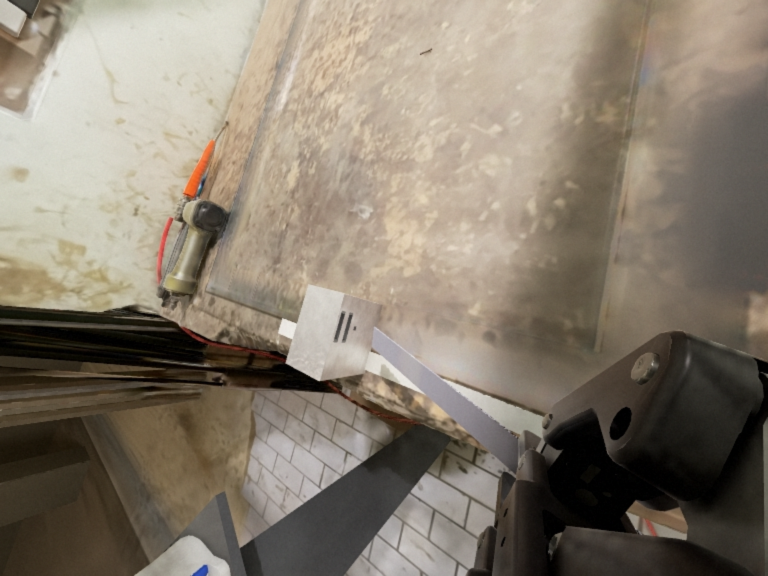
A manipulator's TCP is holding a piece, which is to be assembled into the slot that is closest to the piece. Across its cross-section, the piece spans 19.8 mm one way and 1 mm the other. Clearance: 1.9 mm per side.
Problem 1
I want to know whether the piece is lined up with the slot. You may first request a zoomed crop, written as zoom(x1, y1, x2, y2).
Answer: zoom(310, 270, 450, 410)
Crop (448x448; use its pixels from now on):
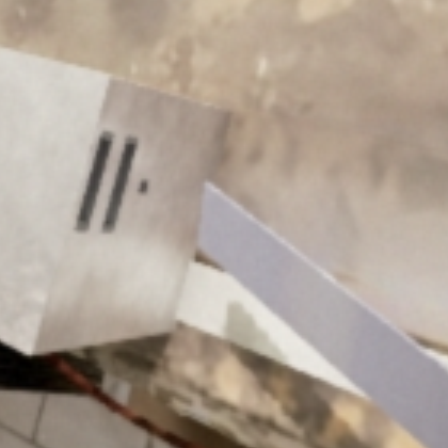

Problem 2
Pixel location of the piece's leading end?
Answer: (202, 214)

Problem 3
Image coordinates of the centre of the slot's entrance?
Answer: (120, 184)

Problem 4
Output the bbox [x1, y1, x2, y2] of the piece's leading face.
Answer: [197, 181, 207, 245]

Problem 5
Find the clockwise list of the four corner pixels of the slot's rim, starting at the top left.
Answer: (126, 143), (136, 144), (114, 225), (103, 224)

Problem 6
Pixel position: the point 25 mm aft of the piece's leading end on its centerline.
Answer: (261, 263)

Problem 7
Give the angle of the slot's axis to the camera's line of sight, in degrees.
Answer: 53

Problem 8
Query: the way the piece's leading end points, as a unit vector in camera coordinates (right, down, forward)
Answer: [-0.61, -0.34, 0.72]

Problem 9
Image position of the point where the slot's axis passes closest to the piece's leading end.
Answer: (202, 212)

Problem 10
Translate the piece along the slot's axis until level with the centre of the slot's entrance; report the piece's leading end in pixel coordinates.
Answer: (119, 185)

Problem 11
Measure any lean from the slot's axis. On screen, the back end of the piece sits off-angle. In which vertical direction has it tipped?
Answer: Down

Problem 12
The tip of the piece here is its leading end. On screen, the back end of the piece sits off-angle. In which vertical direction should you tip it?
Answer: Up

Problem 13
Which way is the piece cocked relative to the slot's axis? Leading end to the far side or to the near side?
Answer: far side

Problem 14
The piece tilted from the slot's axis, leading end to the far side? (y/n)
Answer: yes

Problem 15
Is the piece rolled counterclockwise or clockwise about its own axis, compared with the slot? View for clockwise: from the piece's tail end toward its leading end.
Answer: counterclockwise

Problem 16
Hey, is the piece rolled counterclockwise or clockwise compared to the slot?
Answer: counterclockwise

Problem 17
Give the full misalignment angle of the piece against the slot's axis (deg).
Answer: 20
